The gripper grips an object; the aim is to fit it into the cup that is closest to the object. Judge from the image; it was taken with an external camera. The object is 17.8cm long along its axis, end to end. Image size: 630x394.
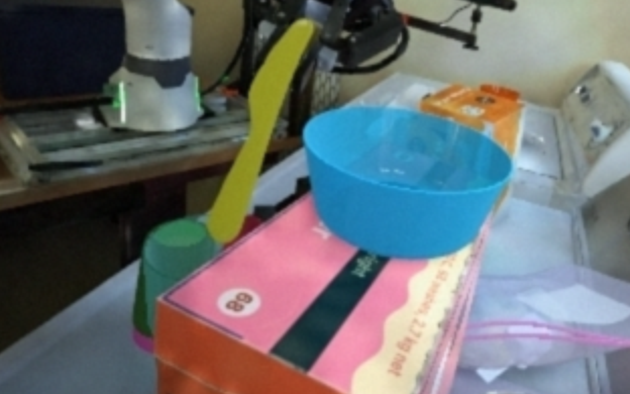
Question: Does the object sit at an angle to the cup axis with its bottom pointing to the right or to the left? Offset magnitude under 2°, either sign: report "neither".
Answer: Left
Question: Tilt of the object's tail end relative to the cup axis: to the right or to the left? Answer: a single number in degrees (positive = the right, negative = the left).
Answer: 14.7
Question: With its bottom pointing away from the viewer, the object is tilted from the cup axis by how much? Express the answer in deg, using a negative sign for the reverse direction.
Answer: -5.7
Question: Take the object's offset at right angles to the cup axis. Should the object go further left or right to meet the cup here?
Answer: left
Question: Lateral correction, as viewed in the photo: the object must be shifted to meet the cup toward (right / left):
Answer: Left
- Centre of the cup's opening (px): [208, 245]
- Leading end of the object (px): [219, 242]
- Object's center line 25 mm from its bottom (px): [230, 212]
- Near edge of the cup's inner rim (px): [206, 280]
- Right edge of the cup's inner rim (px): [266, 243]
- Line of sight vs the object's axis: 63.0°
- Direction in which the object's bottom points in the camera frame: [-0.37, 0.92, 0.14]
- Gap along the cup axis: 2.0 mm
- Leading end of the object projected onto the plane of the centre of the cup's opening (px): [219, 245]
